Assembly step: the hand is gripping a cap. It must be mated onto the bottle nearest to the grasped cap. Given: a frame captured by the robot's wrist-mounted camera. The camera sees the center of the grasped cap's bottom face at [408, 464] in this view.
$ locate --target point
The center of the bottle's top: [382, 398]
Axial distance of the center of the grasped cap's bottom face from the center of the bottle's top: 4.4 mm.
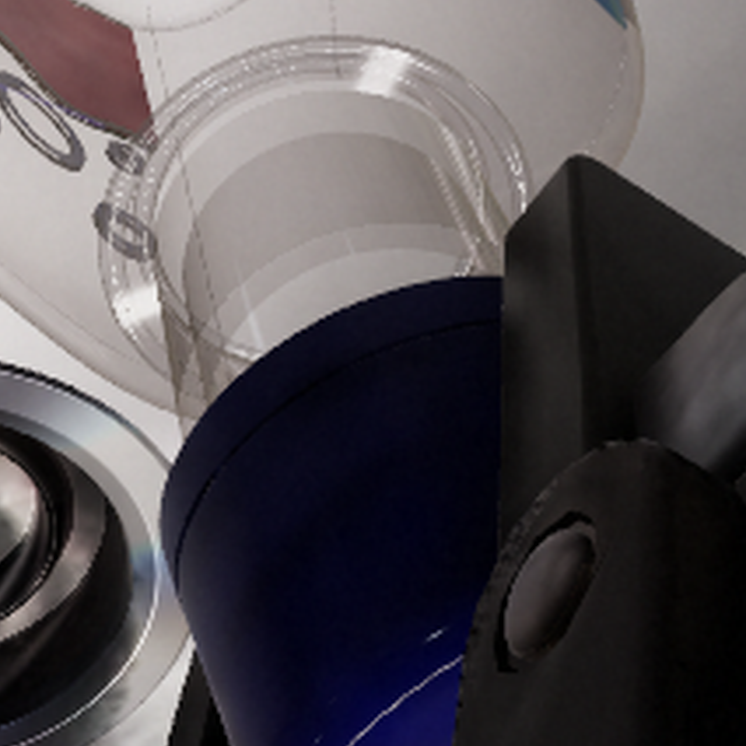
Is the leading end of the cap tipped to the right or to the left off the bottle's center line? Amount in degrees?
left, 5 deg
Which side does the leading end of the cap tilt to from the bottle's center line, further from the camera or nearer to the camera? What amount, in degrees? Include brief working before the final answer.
If it were straight, the cap would be seen about 39° from end-on
It's seen about 53° from end-on
Its back end leans 53 - 39 = 14° further from the camera, so its leading end points nearer to the camera
So: nearer, 14 deg
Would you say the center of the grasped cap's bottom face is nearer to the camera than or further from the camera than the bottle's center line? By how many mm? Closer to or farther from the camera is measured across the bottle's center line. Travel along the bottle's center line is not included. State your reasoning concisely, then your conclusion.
Leading end at [408, 464], bottle at [382, 398]
Gap along the axis ≈ 4.4 mm
Pushed straight on, it lands at [394, 425]
Its miss has a component of 29.0 px further from the camera
Scale that way ≈ 12.51 px/mm
Offset = 29.0 / 12.51 = 2.3 mm
So: further, 2.3 mm
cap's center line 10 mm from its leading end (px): [468, 587]
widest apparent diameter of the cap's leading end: 510 px
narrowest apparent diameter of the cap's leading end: 308 px
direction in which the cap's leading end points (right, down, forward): [-0.42, -0.65, 0.63]
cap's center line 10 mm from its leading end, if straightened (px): [446, 568]
